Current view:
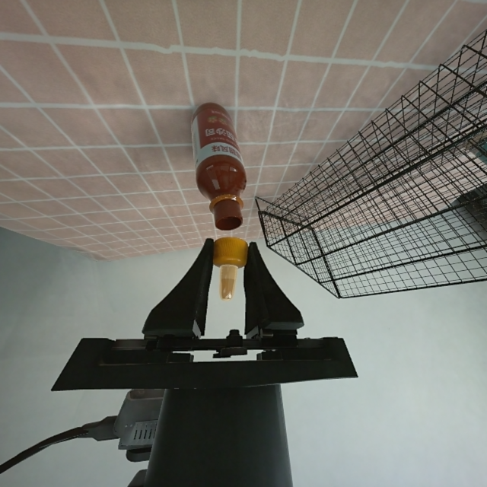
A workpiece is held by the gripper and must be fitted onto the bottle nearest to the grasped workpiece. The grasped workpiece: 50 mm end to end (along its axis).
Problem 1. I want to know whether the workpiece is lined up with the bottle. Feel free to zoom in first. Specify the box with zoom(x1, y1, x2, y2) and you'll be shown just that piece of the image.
zoom(180, 170, 320, 310)
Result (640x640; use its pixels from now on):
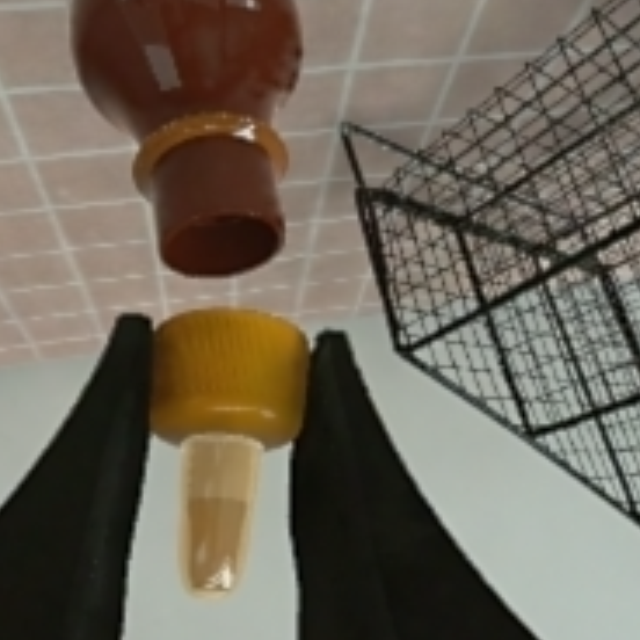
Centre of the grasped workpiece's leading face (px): (231, 341)
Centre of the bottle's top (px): (223, 248)
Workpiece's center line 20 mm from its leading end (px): (225, 436)
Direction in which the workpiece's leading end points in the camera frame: [0.02, -0.91, 0.41]
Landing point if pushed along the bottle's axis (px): (222, 287)
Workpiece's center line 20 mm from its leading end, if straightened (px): (246, 435)
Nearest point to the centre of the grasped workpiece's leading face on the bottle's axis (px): (233, 307)

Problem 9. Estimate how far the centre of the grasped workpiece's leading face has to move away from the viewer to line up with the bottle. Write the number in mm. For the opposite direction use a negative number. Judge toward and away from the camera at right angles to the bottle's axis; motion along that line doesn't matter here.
-16.0

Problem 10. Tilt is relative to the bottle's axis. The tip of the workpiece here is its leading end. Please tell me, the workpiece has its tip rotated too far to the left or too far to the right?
Too far to the right.

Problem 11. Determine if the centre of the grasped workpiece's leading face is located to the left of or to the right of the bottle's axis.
Left

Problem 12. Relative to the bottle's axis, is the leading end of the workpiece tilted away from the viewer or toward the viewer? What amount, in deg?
2° away

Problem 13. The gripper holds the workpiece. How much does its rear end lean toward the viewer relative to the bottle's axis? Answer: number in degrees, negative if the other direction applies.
+2
